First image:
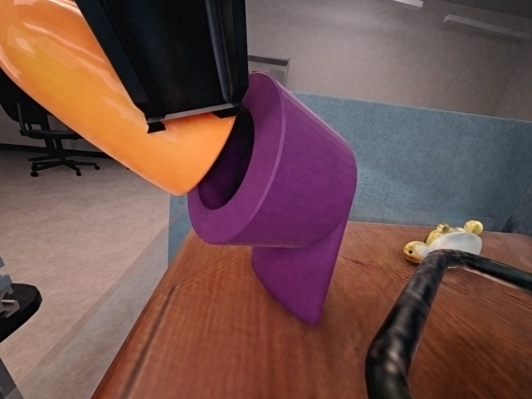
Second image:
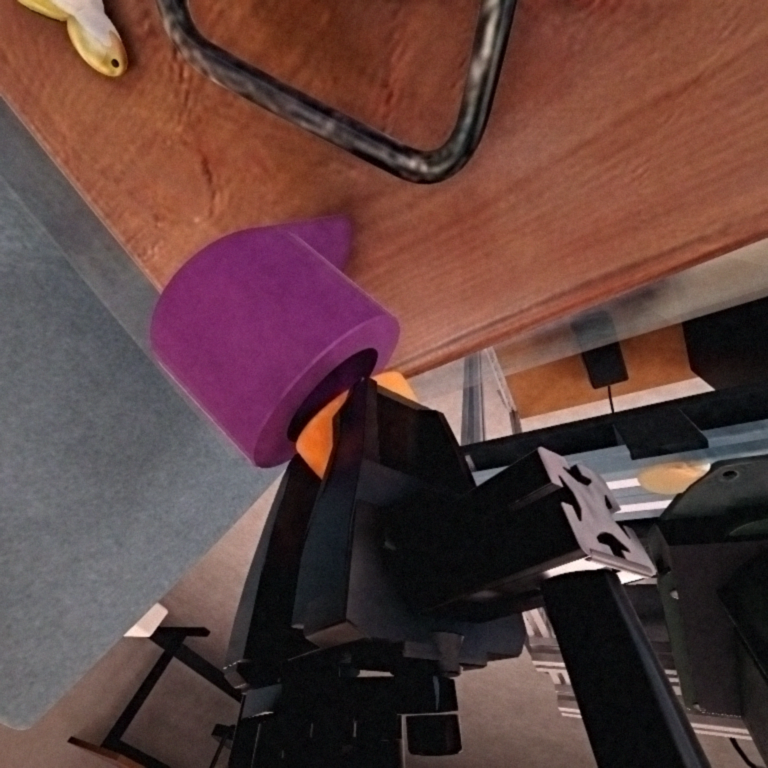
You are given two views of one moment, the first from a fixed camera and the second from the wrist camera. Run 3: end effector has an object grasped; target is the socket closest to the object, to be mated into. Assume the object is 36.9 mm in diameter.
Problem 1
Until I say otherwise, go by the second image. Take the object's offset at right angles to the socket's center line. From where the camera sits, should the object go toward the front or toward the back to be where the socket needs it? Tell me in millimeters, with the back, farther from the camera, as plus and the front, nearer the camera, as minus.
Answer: +2.5 mm
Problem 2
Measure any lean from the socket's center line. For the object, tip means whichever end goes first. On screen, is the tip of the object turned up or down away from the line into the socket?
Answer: up
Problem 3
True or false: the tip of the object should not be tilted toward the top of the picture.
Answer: True
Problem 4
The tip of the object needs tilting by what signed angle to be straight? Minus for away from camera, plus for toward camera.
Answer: +5°
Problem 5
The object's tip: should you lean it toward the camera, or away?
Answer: toward
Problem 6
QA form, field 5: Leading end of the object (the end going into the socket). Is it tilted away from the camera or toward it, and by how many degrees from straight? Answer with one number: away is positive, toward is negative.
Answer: 5°
